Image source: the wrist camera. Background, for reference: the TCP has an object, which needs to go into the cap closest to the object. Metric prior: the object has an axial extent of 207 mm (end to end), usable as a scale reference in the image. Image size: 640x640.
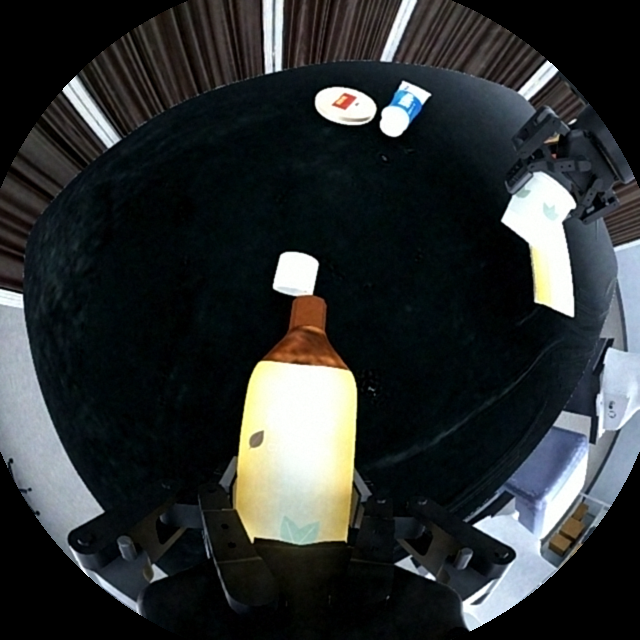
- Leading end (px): (309, 303)
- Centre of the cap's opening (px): (292, 291)
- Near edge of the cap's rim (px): (292, 287)
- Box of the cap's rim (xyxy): [275, 286, 308, 296]
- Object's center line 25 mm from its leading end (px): (306, 337)
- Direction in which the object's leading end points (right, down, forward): [0.07, -0.90, 0.43]
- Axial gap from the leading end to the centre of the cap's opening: 7.0 mm
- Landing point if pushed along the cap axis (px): (311, 293)
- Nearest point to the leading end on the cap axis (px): (290, 301)
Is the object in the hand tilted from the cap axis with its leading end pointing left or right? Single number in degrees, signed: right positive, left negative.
-4
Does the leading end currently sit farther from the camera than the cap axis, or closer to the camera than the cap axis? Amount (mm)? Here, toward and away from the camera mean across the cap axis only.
Unclear from this view: probably between 19.0 mm closer and 4.0 mm closer. A closer look or another angle would help.
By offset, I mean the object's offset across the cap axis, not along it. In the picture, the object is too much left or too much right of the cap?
Too much right
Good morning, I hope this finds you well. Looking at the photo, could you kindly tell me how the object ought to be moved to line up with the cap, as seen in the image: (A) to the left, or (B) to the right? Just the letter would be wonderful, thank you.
A
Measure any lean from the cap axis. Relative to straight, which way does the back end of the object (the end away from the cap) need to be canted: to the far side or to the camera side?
Far side
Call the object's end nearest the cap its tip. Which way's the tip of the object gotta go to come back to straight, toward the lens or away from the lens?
Toward
